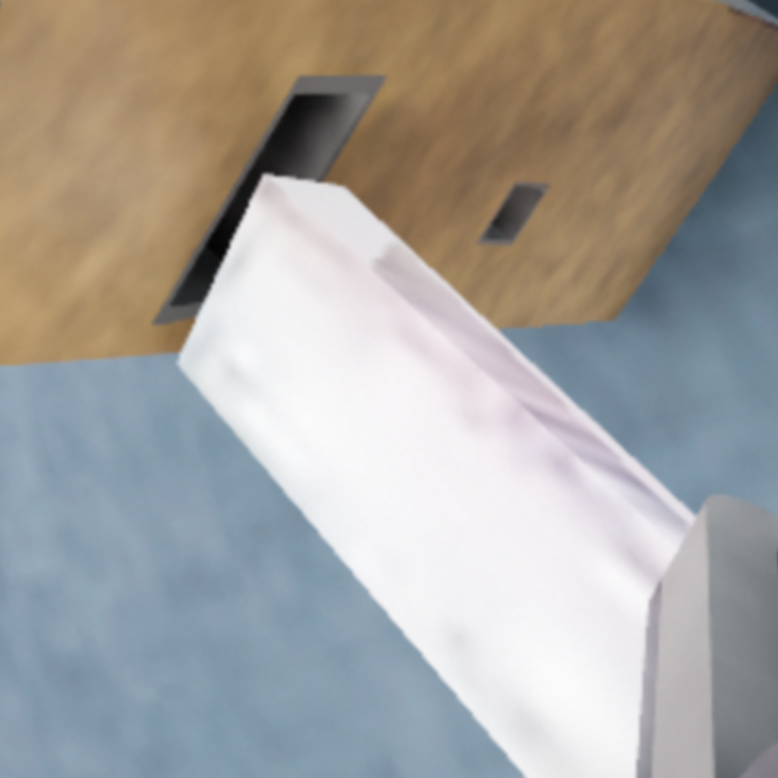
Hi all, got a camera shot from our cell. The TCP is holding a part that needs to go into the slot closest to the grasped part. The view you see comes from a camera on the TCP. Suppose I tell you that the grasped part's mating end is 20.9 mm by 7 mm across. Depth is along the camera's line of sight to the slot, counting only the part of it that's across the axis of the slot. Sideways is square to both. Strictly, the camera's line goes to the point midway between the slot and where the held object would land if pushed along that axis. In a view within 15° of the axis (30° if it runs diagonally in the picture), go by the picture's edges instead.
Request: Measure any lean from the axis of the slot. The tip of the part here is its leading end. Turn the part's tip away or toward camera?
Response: toward
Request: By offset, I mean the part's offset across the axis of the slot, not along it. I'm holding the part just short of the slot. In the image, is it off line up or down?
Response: down
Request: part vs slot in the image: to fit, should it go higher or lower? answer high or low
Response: high
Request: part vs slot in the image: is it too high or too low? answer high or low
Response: low
